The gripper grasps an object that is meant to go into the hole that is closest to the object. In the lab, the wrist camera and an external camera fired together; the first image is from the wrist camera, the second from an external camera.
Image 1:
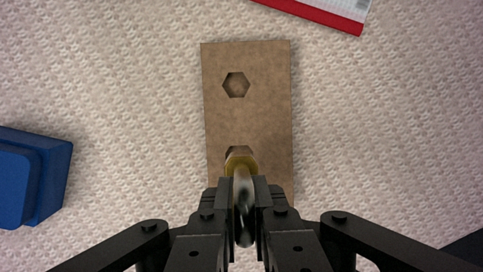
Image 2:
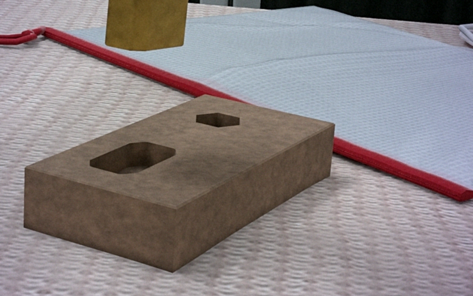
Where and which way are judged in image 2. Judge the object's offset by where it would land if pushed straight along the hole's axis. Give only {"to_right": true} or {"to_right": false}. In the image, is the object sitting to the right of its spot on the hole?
{"to_right": true}
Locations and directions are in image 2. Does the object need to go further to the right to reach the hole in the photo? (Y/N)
N
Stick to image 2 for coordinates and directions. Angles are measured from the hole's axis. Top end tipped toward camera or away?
away
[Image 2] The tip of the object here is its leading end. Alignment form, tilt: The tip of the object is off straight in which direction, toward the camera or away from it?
The tip is off straight by 5° toward the camera.
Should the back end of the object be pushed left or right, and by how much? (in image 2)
Left, 3°
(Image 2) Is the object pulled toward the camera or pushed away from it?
pushed
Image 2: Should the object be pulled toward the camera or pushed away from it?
pulled
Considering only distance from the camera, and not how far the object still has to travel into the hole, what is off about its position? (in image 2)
It is too far from the camera
